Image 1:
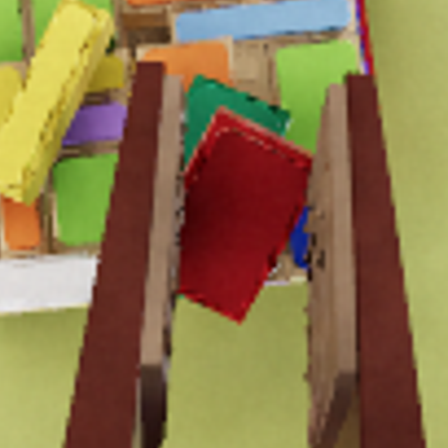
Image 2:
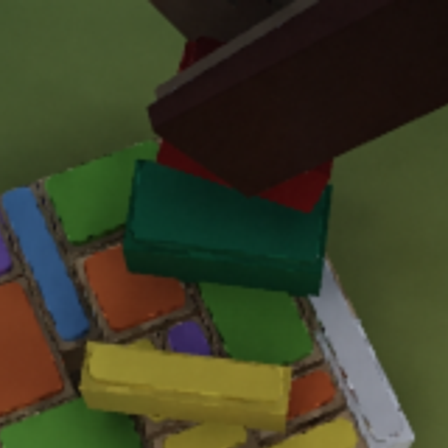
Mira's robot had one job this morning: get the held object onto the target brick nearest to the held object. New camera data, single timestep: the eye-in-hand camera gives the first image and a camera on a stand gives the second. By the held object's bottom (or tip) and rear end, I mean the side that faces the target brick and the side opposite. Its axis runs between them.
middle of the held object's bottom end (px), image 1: (230, 206)
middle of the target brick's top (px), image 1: (201, 187)
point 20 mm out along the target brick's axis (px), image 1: (196, 170)
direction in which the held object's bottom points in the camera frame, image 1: [0.03, -0.09, 1.00]
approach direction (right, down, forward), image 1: [0.04, 0.18, 0.98]
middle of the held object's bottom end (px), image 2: (243, 145)
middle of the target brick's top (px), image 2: (228, 210)
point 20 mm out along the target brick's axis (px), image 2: (225, 139)
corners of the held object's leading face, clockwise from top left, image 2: (176, 76), (325, 129), (310, 214), (155, 162)
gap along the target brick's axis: 9.8 mm
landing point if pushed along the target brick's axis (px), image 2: (243, 179)
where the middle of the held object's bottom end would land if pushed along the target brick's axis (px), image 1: (230, 212)
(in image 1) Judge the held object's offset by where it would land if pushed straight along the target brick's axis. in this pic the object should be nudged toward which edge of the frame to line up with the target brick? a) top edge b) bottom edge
a
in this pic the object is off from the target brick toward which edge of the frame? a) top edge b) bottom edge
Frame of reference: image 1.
b
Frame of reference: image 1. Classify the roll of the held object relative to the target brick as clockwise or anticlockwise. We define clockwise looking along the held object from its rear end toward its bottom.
clockwise
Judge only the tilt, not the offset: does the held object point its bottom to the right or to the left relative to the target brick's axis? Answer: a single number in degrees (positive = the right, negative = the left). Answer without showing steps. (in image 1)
-1
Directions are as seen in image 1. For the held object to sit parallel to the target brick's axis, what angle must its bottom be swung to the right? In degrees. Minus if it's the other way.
1
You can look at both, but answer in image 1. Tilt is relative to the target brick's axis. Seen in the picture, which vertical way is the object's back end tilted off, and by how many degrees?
Down, 15°
